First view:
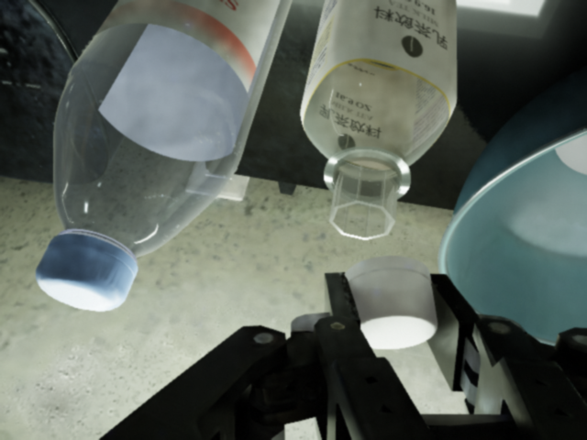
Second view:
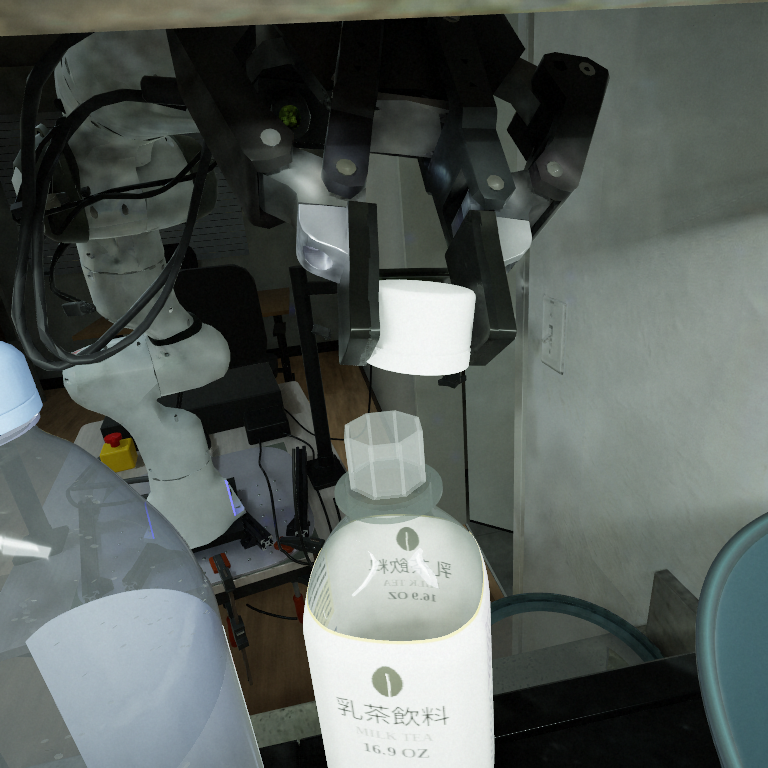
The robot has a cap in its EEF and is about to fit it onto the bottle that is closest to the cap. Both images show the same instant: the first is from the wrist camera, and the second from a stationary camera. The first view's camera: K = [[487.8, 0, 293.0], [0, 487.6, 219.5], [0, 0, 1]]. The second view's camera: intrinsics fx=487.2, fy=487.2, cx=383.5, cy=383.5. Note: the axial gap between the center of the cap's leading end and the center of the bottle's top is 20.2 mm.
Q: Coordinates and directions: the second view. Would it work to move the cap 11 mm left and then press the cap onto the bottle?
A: Not yet. Swing the cap's tail end 9.0° left and 4.0° closer to the camera, pivoting on its leading end. Then make that move, and push it straight on.
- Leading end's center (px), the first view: (385, 278)
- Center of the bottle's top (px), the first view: (361, 221)
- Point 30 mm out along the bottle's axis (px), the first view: (352, 296)
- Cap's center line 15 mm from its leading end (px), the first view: (390, 319)
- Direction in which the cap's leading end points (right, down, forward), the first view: [0.01, -0.80, 0.60]
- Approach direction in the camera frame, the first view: [0.17, -0.81, 0.56]
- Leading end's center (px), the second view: (414, 359)
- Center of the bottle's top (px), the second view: (382, 427)
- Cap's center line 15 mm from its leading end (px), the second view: (420, 304)
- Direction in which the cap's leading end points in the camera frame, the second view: [-0.07, 0.95, 0.31]
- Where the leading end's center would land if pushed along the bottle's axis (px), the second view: (419, 425)
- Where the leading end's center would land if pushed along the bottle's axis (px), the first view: (389, 229)

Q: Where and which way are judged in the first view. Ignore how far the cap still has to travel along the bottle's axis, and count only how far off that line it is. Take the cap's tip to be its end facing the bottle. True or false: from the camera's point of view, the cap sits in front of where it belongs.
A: False
